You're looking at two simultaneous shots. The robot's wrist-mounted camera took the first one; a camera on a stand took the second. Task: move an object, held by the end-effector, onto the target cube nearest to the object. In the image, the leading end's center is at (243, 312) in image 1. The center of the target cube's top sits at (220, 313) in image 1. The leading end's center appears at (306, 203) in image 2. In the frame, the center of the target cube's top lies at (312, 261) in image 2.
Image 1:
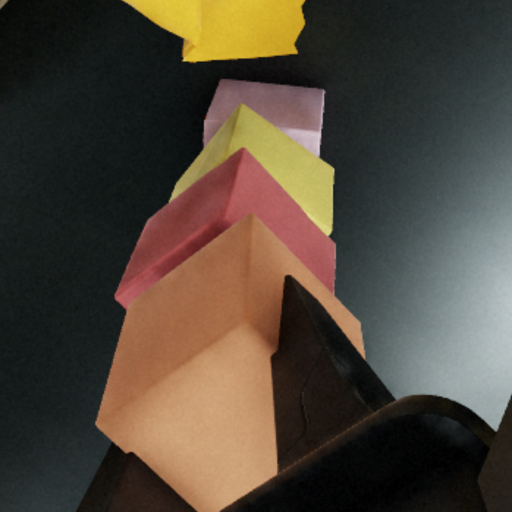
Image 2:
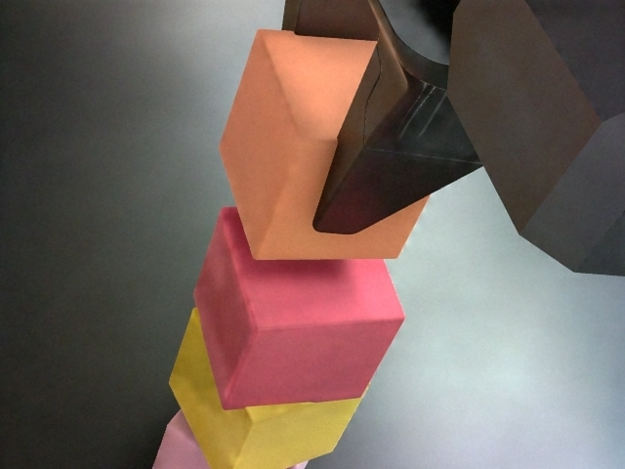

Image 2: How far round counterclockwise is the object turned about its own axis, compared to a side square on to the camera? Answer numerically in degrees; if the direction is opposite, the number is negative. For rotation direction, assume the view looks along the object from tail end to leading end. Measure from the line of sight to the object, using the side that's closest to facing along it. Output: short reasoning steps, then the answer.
Across its leading end, its midline runs from (233, 202) to (374, 204)
Square to the camera, that would run from (235, 173) to (376, 232)
So it's rolled about 31° counterclockwise
Final answer: 31
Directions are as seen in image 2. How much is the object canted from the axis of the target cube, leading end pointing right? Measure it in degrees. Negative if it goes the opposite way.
-1
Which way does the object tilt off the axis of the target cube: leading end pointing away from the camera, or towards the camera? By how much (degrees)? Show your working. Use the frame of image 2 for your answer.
Leading end at (306, 203)
30 mm back along its center line: (347, 103)
If it were straight, that would be at (343, 109)
The difference has a component of 7.2 px away from the camera
At about 3.09 px/mm, that's 7.2 / 3.09 = 2.3 mm
Its tail end leans asin(2.3 / 30) = 4° that way, so its leading end points towards the camera
Final answer: 4° towards
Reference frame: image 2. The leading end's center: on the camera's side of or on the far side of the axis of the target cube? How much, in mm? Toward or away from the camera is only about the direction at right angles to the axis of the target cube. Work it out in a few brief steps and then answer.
Image 2: leading end at (306, 203), target cube at (312, 261)
Image 1: leading end at (243, 312), target cube at (220, 313)
Let g be the gap along the axis, d the offset away from image 2's camera, and s the offset to the right in image 2
s ≈ -6.5 mm
In image 2 it looks 11.5 mm out along the axis: 0.67 g + 0.74 d + 0.01 s = 11.5
In image 1 it looks -1.4 mm out along the axis: 0.61 g - 0.28 d + 0.74 s = -1.4
Solving: g = 9.0 mm, d = 7.5 mm
Final answer: 7.5 mm to the far side
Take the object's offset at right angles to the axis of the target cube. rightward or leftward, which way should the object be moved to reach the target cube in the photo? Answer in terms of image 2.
rightward
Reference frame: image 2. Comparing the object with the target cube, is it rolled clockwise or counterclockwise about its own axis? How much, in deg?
1° clockwise
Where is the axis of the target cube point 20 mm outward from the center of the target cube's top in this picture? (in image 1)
(206, 374)
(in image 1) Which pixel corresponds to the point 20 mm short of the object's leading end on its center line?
(239, 378)
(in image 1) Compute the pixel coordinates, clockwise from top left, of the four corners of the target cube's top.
(110, 297), (223, 213), (334, 329), (218, 404)
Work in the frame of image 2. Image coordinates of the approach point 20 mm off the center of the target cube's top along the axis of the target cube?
(337, 204)
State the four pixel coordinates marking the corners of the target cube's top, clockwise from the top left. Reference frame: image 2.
(219, 204), (363, 200), (409, 318), (254, 329)
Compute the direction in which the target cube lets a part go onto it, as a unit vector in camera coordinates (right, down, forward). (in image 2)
[-0.27, 0.63, 0.73]
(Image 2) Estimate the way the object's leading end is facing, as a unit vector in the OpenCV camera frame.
[-0.30, 0.68, 0.67]
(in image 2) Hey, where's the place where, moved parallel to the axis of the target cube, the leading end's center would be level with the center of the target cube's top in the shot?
(296, 228)
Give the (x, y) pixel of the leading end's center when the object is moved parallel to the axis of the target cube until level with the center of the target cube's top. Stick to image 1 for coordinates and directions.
(248, 286)
